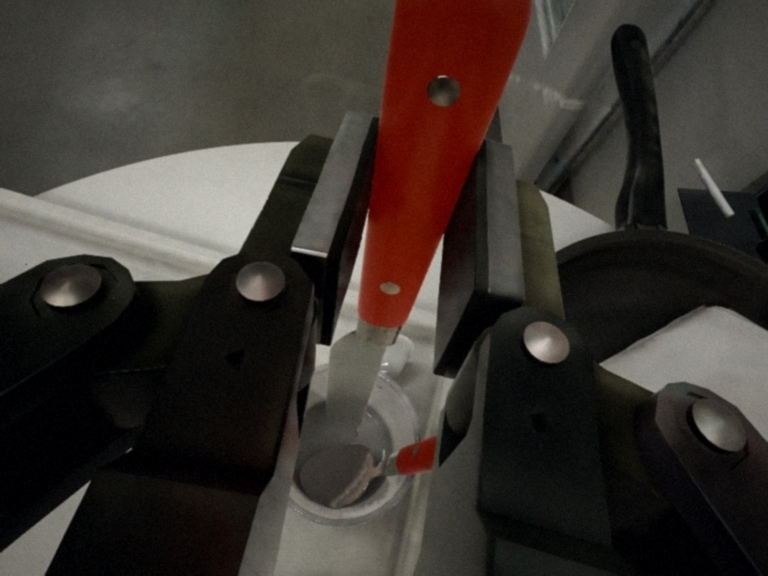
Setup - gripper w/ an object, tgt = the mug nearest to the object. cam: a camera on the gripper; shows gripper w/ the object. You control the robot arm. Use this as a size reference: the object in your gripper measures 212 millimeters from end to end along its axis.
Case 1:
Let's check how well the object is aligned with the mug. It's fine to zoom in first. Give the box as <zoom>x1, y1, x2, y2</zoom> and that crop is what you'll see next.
<zoom>220, 310, 480, 570</zoom>
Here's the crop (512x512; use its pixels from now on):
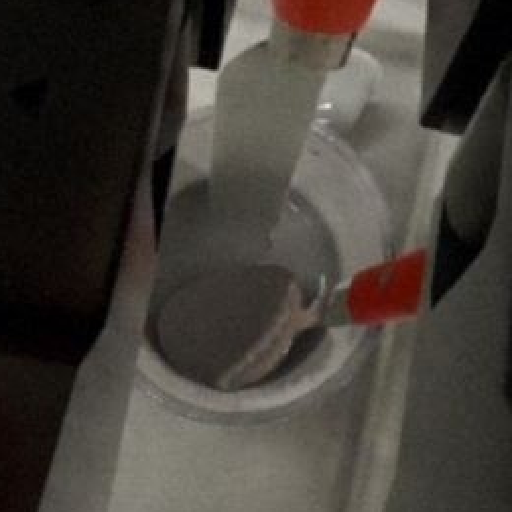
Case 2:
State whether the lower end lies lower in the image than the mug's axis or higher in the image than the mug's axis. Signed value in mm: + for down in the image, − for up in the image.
-1
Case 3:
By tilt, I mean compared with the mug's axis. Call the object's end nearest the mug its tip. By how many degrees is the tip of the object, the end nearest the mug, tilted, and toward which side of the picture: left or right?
2° to the left
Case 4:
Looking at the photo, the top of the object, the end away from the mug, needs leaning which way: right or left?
left
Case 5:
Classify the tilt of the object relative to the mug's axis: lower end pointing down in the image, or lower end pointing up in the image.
Down
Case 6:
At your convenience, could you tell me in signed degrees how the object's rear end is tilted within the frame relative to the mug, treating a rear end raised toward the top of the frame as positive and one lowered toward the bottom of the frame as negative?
+10°
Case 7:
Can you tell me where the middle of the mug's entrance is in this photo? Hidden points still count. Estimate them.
(243, 253)
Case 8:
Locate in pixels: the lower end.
(247, 246)
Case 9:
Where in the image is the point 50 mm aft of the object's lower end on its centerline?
(264, 179)
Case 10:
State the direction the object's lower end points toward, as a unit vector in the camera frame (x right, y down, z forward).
[-0.14, 0.53, 0.83]
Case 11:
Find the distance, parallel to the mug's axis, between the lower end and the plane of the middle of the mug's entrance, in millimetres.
Unclear from nearly end-on: probably 0 to 19 mm. A look from the side would settle it.
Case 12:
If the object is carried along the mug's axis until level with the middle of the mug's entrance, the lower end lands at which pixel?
(245, 251)
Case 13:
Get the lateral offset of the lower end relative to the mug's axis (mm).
1 mm
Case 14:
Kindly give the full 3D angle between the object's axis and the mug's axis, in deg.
10 degrees
